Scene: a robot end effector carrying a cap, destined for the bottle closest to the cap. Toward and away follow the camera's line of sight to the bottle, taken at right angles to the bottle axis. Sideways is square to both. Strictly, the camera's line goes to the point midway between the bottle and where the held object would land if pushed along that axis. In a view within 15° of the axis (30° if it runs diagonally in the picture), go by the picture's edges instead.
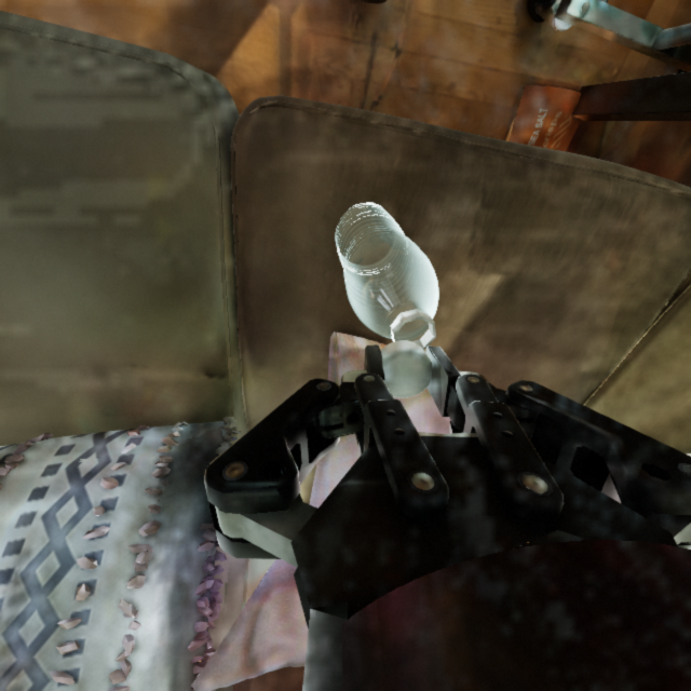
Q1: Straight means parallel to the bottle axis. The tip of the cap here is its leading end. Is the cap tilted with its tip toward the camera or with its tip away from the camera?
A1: It's tilted 15° with its tip away from the camera.
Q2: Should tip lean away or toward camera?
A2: toward
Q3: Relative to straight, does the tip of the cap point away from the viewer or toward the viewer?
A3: away
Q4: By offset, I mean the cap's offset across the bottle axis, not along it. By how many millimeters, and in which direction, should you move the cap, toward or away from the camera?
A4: 8.4 mm toward the camera
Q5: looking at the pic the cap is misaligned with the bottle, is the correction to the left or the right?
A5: to the right
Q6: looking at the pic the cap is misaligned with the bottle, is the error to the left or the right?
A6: to the left
